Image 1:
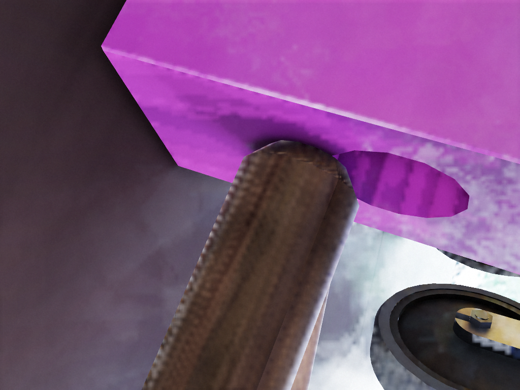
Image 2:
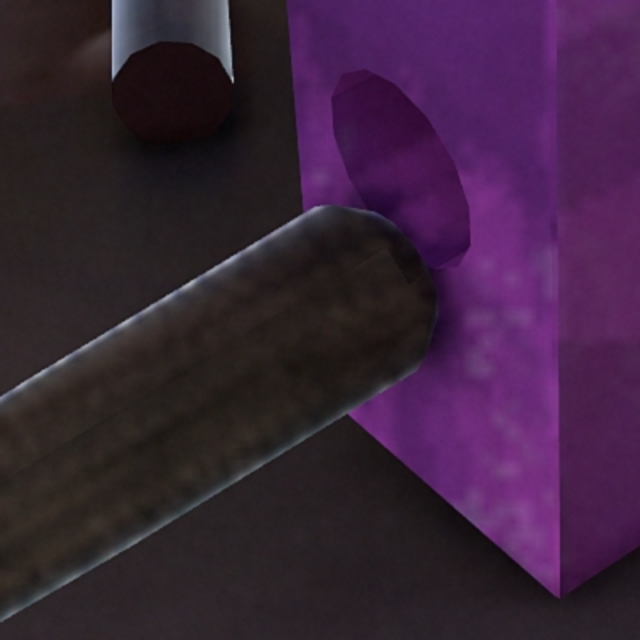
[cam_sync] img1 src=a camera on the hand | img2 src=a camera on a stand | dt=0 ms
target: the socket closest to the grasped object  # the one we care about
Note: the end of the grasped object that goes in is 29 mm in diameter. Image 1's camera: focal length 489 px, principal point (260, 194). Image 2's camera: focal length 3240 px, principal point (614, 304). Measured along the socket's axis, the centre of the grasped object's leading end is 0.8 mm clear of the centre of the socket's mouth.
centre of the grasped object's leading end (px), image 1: (308, 162)
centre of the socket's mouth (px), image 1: (393, 187)
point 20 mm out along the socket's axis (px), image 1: (368, 268)
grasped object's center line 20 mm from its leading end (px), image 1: (276, 240)
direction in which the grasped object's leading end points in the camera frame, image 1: [0.38, -0.88, 0.28]
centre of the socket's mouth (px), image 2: (399, 170)
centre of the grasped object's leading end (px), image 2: (396, 269)
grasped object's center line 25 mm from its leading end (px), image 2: (264, 350)
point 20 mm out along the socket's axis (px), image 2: (291, 231)
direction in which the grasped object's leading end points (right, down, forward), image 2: [0.75, -0.48, 0.46]
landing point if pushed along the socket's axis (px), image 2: (400, 267)
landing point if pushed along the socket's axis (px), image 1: (309, 160)
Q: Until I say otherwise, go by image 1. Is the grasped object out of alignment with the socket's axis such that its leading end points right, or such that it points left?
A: right
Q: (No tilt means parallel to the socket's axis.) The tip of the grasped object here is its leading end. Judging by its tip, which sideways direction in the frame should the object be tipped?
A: Left
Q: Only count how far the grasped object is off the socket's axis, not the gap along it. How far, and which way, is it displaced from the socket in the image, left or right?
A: 20.4 mm left
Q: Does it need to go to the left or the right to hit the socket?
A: right
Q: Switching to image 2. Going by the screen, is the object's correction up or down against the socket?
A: The correction is up on the screen.
